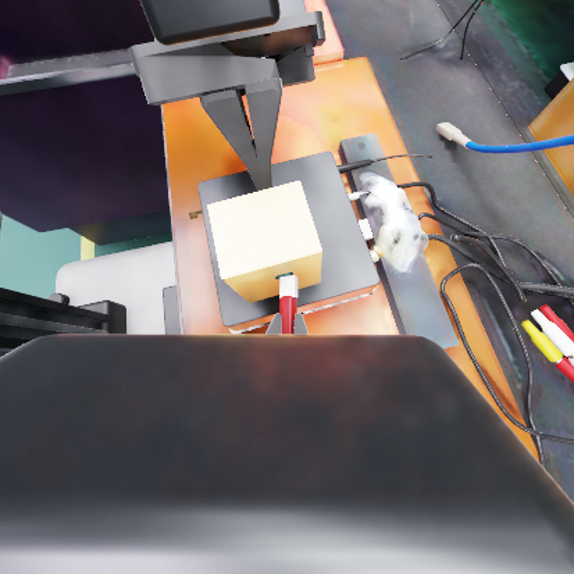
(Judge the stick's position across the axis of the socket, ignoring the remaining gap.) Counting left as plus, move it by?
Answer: 2.1 mm
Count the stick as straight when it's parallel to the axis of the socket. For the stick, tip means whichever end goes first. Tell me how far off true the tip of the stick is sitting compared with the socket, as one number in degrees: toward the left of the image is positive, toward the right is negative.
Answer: -15.7°
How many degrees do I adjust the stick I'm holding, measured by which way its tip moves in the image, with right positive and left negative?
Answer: -15.7°
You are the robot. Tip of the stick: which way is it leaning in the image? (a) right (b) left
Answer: a
